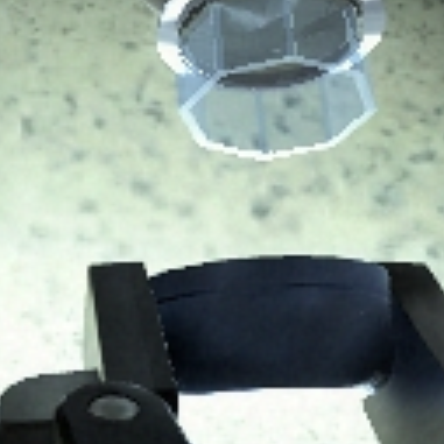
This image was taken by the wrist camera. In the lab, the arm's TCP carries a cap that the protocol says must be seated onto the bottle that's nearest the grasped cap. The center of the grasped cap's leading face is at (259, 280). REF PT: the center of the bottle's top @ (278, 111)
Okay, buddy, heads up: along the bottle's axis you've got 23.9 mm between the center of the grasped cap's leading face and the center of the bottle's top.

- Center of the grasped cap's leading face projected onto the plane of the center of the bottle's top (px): (246, 121)
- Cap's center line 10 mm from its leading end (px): (265, 359)
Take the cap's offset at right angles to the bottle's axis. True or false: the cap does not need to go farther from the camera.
True
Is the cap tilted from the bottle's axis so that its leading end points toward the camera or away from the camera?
Toward
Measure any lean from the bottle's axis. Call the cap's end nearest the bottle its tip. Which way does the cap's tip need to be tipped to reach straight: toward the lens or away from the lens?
Away from the lens, by 13°.
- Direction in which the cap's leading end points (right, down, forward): [-0.03, -0.96, 0.29]
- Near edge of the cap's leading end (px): (255, 255)
